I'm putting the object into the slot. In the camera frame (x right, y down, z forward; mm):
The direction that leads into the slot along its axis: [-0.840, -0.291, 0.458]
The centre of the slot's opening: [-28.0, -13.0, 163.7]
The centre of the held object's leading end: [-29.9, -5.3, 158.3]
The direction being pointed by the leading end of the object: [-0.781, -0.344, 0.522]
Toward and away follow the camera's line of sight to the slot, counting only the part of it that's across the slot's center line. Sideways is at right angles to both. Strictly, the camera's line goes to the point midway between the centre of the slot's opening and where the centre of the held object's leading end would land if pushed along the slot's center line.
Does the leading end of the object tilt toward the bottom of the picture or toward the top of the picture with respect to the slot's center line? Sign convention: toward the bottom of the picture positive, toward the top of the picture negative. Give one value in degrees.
-4

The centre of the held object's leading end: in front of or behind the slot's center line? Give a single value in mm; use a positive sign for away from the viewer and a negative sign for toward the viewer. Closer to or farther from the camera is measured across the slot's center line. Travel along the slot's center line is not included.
-4.4

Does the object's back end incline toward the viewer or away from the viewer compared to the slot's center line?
Toward

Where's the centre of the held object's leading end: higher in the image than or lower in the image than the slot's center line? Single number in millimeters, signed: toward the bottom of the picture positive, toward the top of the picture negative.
7.9
